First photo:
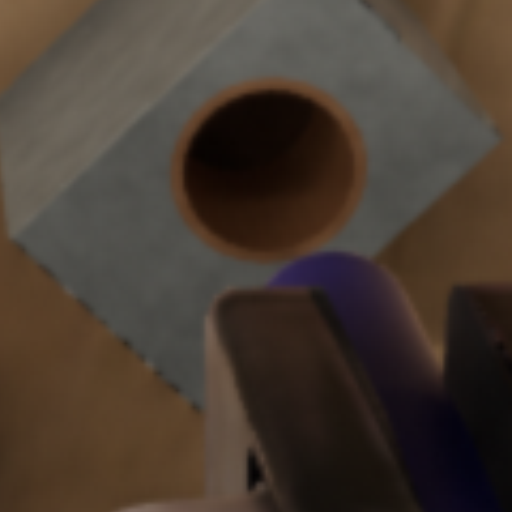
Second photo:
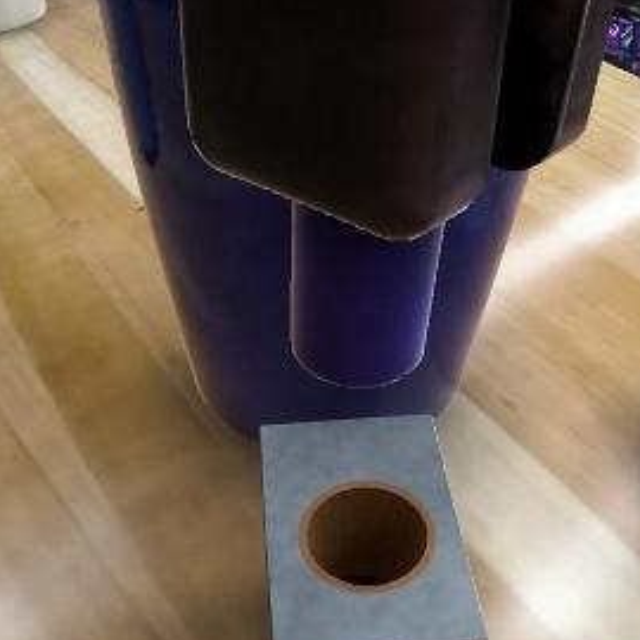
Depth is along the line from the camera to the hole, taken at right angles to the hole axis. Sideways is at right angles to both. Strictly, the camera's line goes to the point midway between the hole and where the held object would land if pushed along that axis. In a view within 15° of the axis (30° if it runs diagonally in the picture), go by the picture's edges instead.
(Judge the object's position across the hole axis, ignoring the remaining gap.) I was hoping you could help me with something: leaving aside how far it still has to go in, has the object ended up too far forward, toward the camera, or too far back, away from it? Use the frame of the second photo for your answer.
back

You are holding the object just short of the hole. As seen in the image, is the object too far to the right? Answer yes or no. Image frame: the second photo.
No

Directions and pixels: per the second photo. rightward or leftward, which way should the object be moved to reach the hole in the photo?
rightward
